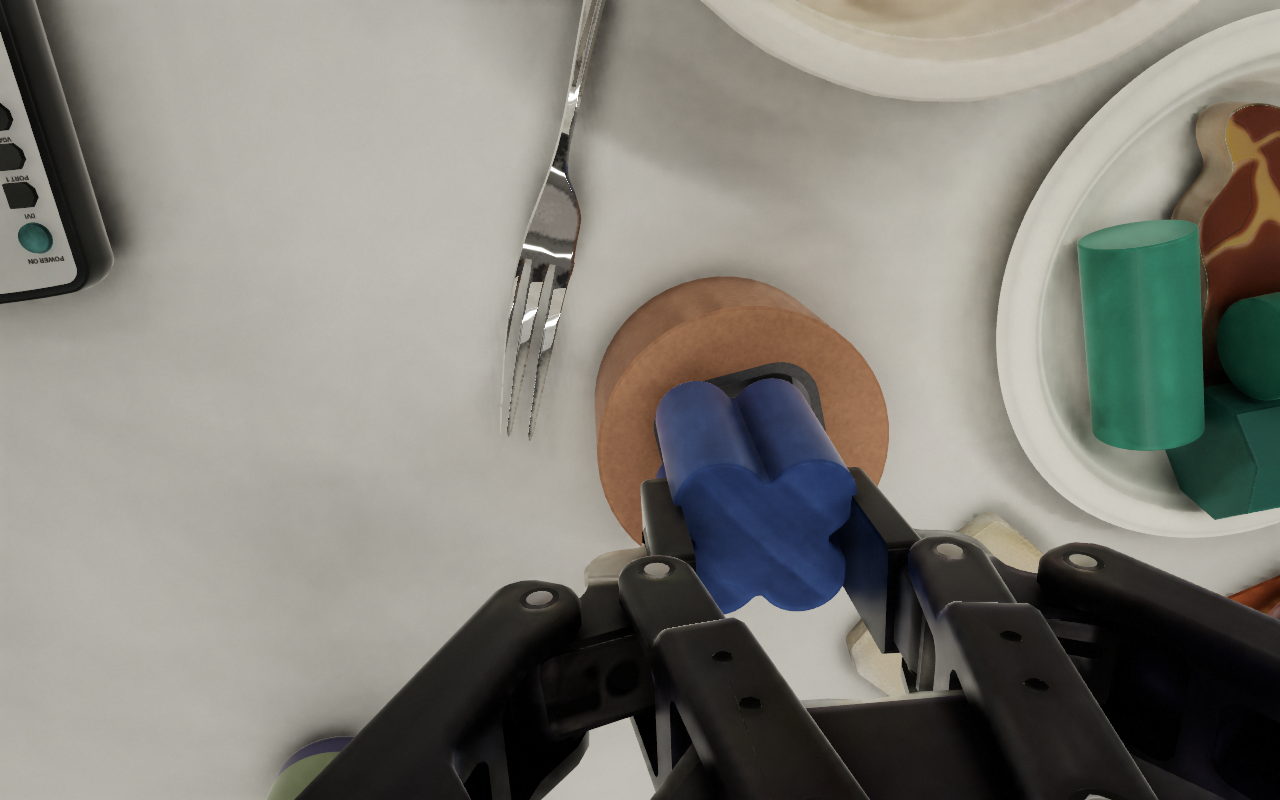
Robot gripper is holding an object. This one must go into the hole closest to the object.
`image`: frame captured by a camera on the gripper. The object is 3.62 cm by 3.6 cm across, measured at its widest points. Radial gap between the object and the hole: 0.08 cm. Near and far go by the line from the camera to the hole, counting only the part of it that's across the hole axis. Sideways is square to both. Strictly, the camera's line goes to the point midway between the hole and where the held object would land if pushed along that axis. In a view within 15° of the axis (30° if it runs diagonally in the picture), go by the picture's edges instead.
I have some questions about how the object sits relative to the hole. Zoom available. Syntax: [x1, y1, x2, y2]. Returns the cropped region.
[530, 220, 910, 600]
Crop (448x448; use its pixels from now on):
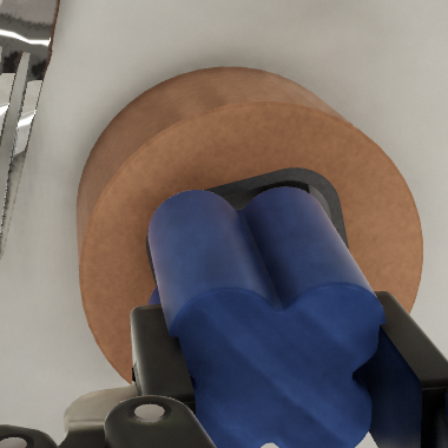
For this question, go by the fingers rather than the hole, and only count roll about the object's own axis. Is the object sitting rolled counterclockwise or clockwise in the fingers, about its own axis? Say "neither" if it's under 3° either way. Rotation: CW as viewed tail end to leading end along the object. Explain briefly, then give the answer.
Across its leading end, its midline runs from [147, 270] to [321, 264]
Square in the fingers, that would run from [147, 273] to [321, 262]
So it's rolled about 2° clockwise
Answer: neither
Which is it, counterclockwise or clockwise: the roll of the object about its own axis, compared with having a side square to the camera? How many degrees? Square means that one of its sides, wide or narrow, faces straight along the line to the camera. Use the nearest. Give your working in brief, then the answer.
Across its leading end, its midline runs from [147, 270] to [321, 264]
Square to the camera, that would run from [152, 297] to [318, 237]
So it's rolled about 20° clockwise
Answer: 20° clockwise
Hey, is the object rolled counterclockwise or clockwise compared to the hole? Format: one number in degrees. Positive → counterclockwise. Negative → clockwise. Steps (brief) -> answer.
Across its leading end, its midline runs from [147, 270] to [321, 264]
Matched to the hole, that would run from [149, 289] to [320, 246]
So it's rolled about 14° clockwise
Answer: -14
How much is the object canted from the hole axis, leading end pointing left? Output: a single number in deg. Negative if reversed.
-3
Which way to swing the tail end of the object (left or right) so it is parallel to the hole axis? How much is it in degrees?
3° right
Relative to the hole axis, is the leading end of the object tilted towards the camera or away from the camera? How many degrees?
6° towards
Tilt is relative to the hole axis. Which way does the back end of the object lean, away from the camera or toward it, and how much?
Away from the camera, 6 degrees.
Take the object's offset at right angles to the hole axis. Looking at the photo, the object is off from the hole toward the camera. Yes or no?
Yes
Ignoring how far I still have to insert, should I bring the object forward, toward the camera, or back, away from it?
I should bring it back.
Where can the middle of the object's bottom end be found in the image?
[234, 267]
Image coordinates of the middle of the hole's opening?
[253, 273]
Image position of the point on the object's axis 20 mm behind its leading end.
[253, 319]
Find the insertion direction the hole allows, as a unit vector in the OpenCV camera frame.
[-0.07, -0.32, 0.94]
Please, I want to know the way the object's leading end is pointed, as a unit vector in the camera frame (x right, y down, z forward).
[-0.08, -0.43, 0.90]
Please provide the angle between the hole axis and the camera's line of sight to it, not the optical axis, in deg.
25
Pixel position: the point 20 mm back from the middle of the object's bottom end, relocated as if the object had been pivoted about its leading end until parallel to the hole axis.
[253, 308]
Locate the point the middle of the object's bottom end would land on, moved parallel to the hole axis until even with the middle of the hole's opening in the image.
[226, 249]
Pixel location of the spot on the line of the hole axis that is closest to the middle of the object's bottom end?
[263, 292]
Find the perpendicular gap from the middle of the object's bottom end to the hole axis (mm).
8.5
